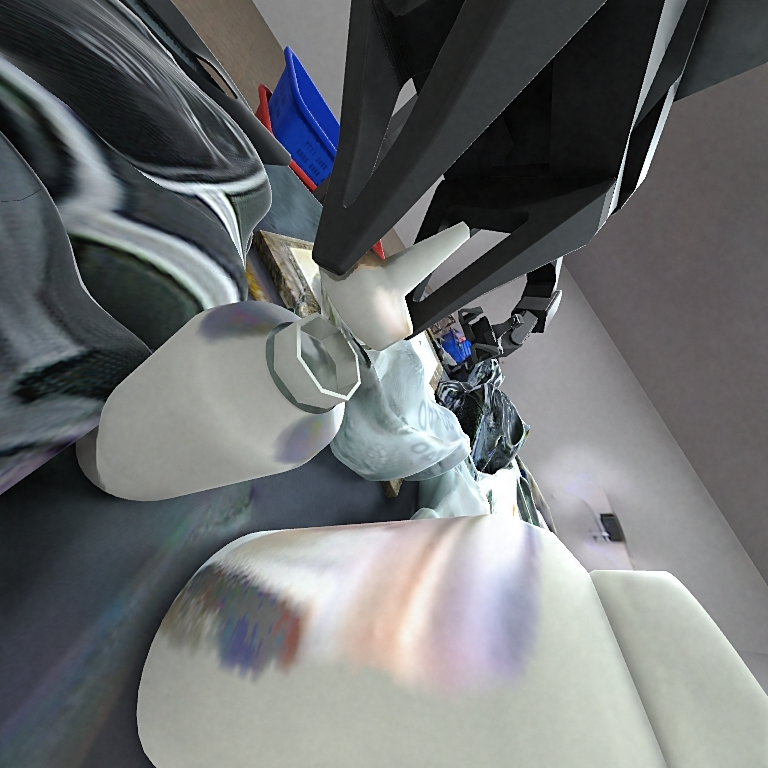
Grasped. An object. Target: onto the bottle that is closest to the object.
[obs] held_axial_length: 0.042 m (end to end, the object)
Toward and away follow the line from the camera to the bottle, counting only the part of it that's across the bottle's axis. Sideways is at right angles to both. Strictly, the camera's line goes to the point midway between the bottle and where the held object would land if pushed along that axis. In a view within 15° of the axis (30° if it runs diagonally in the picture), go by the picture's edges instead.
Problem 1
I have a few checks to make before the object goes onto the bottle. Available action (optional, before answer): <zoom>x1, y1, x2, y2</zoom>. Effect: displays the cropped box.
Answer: <zoom>260, 130, 510, 380</zoom>
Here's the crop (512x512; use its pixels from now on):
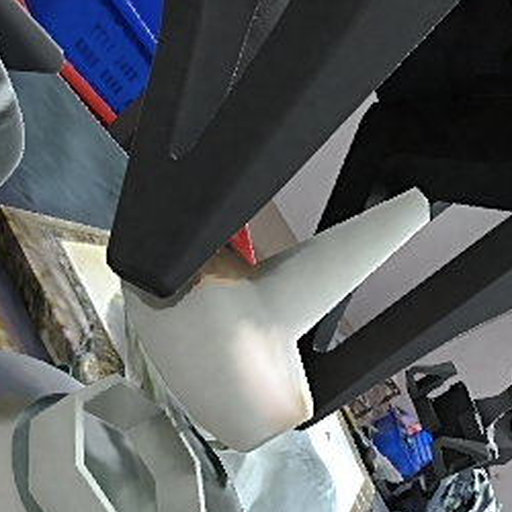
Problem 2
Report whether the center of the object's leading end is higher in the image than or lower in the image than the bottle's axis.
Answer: higher
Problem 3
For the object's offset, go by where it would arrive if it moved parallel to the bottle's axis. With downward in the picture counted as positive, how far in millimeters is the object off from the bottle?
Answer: -11 mm
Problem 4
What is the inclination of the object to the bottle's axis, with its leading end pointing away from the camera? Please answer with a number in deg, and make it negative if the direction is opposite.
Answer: -6.1
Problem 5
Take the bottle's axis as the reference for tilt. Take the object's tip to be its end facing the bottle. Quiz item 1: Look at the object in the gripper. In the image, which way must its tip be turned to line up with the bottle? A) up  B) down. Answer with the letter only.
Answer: A
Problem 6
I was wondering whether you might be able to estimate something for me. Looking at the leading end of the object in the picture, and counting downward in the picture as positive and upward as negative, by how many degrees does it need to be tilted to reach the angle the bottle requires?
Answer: -3.3°
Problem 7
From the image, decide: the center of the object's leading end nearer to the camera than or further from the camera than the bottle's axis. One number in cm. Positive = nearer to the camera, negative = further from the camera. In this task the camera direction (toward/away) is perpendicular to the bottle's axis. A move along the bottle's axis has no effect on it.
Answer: -1.3
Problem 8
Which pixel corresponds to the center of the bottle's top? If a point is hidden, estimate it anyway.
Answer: [148, 462]
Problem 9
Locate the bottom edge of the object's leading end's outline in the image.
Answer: [250, 450]
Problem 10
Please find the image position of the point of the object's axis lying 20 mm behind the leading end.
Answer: [295, 290]
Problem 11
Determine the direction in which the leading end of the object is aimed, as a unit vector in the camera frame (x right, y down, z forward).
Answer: [-0.83, 0.41, 0.37]
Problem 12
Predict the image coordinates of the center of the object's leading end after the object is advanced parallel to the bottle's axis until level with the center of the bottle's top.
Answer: [150, 385]
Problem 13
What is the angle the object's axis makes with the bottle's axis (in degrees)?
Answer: 7.0
